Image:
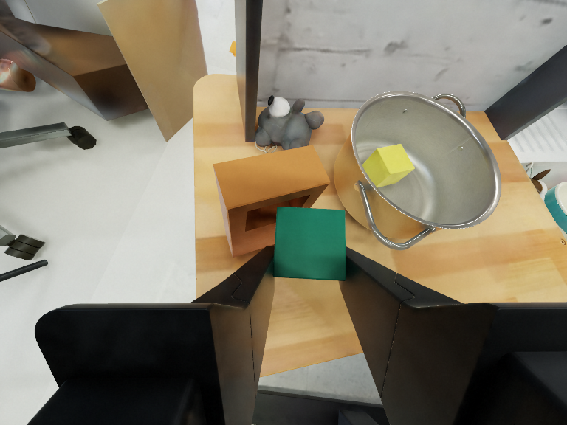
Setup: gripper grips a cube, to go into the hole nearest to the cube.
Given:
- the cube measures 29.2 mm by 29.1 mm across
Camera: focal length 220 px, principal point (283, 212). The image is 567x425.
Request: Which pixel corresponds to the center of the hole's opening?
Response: (275, 214)

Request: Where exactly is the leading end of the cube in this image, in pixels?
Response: (307, 215)

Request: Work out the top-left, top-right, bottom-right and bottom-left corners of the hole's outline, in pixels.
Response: (247, 211), (310, 194), (295, 217), (244, 231)

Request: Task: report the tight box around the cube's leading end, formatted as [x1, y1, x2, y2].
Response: [276, 206, 345, 222]

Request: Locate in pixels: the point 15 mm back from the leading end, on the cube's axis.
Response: (306, 246)

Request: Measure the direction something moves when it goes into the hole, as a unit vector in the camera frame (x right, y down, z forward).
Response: [-0.34, -0.89, 0.29]

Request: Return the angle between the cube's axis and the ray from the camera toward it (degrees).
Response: 77

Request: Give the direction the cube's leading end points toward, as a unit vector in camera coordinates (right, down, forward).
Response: [0.05, -0.97, 0.24]

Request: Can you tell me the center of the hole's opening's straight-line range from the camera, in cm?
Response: 11.3 cm

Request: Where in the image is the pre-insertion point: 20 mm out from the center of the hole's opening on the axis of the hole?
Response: (288, 251)

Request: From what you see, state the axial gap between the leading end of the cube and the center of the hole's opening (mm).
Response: 7

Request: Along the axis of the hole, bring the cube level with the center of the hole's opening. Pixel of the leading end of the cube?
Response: (302, 202)

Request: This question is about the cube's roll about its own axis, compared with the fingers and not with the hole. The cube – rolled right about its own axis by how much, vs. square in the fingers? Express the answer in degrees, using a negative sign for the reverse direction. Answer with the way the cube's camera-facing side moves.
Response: 0

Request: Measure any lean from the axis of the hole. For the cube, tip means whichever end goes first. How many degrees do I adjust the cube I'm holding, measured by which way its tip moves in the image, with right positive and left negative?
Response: -23°

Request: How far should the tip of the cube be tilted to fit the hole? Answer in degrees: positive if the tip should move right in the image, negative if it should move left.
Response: -23°

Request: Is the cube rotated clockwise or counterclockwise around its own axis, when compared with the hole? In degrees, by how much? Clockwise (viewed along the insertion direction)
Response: 12° counterclockwise

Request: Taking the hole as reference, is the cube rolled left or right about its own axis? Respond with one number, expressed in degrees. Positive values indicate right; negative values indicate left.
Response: -12

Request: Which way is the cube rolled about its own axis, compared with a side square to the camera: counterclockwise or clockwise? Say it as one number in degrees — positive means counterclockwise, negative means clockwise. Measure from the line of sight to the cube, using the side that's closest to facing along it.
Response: -5

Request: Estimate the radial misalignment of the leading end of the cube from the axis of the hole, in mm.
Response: 15
